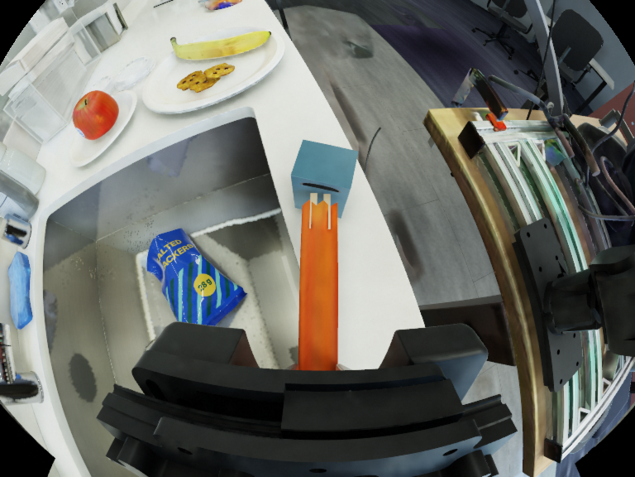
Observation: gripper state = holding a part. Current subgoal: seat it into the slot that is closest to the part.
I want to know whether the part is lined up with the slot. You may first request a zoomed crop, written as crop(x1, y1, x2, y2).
crop(240, 160, 390, 310)
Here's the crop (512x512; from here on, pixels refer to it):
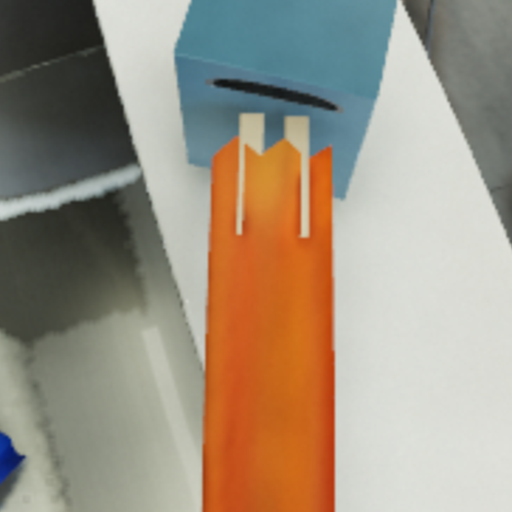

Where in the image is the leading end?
(274, 117)

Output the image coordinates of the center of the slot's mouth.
(274, 92)

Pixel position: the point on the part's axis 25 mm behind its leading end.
(272, 225)

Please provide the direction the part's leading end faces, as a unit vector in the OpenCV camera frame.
[0.02, -0.95, 0.30]

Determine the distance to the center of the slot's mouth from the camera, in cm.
17.9 cm

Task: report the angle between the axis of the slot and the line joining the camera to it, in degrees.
62°

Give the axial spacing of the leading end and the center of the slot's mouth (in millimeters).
1.5 mm

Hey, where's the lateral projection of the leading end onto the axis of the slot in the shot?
(272, 98)

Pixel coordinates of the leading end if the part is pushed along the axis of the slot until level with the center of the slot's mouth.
(275, 111)

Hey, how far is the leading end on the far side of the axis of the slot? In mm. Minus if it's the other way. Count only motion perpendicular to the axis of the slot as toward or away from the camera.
8.6

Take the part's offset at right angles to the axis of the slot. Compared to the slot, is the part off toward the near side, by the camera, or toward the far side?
Toward the far side, 8.6 mm.

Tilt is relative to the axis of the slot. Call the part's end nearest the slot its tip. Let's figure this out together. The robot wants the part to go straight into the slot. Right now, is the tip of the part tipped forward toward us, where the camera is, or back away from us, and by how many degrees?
Back away from us, 2 degrees.

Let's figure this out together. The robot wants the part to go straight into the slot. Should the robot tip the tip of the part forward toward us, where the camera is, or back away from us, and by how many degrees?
Forward toward us, 2 degrees.

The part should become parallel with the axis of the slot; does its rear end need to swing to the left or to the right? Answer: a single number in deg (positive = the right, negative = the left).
-12

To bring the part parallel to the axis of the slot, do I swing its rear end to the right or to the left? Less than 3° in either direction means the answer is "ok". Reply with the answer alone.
left
